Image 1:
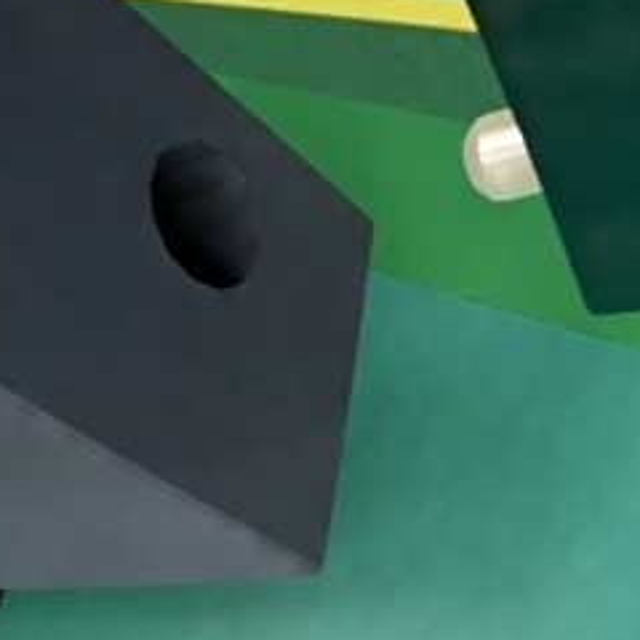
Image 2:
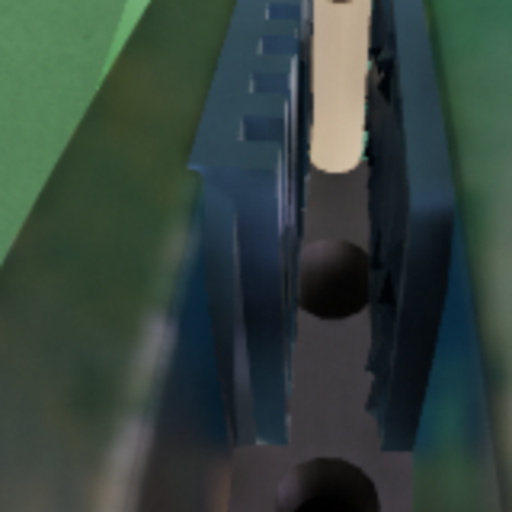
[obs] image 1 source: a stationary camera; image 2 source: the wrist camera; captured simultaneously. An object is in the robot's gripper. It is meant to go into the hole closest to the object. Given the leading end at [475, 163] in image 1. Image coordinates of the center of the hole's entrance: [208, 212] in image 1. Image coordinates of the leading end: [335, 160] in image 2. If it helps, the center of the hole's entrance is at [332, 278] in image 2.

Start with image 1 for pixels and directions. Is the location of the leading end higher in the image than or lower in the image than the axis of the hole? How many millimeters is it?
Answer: 3.1 mm lower
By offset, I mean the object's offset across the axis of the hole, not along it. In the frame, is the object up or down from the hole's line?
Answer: It's down from the line in the frame.
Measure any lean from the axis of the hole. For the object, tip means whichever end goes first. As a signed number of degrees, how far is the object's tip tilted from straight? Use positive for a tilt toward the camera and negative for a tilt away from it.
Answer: +5°
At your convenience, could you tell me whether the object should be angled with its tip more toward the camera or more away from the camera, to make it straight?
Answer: Away
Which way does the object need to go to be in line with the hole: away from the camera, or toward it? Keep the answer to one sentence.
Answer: It needs to go toward the camera.
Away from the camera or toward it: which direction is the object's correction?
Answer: Toward the camera.
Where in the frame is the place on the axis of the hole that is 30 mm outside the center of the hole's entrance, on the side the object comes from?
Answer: [575, 71]
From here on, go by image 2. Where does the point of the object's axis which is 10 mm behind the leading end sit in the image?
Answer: [336, 93]
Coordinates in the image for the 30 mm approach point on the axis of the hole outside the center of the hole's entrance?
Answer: [335, 138]
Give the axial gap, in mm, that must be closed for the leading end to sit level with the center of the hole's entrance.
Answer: 20.1 mm
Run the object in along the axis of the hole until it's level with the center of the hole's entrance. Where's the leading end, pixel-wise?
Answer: [333, 248]
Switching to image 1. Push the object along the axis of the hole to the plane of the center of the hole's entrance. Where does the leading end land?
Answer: [246, 243]
